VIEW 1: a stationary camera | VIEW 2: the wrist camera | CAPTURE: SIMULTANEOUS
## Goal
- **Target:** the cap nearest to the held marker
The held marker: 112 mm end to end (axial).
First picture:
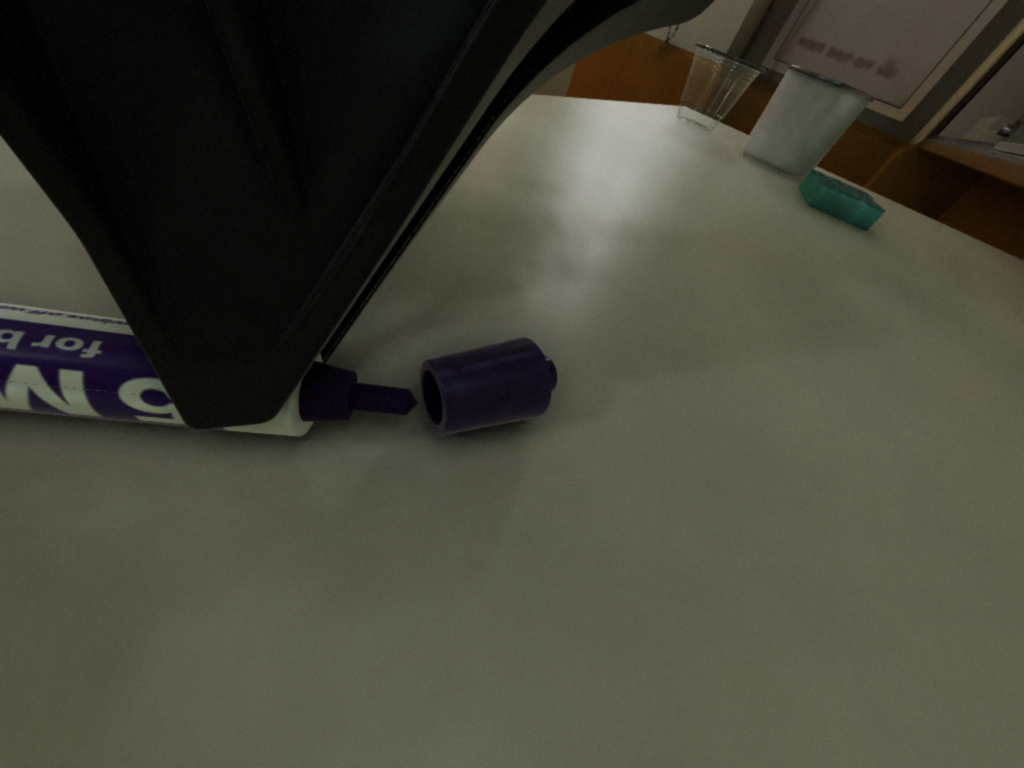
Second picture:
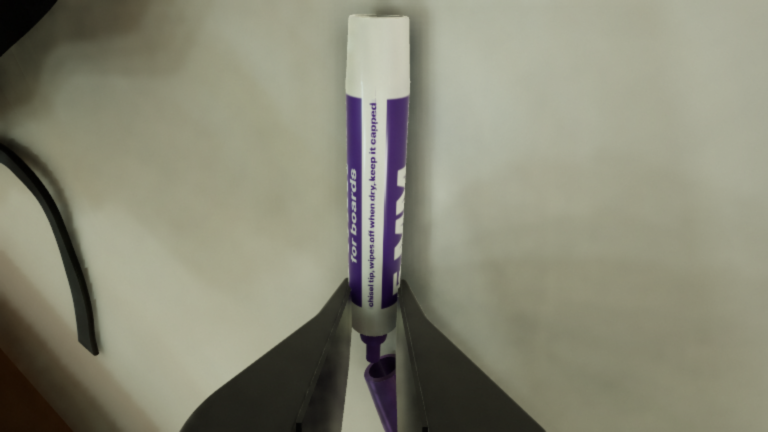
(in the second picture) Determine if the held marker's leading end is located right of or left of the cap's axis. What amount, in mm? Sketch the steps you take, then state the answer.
Leading end at (373, 362), cap at (383, 367)
Gap along the axis ≈ 3.5 mm
Pushed straight in, it lands at (376, 370)
Its miss has a component of 7.2 px left
Scale that way ≈ 2.83 px/mm
Offset = 7.2 / 2.83 = 2.5 mm
Answer: Left, 2.5 mm
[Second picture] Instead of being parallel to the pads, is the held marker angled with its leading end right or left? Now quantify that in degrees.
0°
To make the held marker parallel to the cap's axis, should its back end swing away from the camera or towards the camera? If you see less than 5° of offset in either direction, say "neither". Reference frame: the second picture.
Away
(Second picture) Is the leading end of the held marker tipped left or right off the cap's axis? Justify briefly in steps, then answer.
Leading end at (373, 362)
50 mm back along its center line: (375, 240)
If it were straight, that would be at (315, 238)
The difference has a component of 50.8 px right
At about 3.18 px/mm, that's 50.8 / 3.18 = 16.0 mm
Its back end leans asin(16.0 / 50) = 19° that way, so its leading end points left
Answer: Left
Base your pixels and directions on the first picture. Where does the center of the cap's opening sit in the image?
(431, 397)
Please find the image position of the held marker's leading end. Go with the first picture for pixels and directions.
(418, 403)
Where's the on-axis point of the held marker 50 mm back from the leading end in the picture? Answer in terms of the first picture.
(106, 367)
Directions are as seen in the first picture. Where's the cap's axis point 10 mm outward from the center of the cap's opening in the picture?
(380, 408)
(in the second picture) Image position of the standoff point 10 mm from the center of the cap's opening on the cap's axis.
(372, 344)
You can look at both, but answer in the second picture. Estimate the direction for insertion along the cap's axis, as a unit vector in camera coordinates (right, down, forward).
[0.37, 0.90, 0.25]
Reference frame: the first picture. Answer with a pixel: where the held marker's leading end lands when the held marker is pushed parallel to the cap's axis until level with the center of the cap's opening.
(436, 399)
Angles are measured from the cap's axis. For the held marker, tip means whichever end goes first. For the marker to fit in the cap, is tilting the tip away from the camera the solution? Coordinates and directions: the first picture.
Yes
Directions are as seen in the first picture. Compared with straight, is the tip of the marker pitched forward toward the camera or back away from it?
The tip is pitched forward toward the camera.
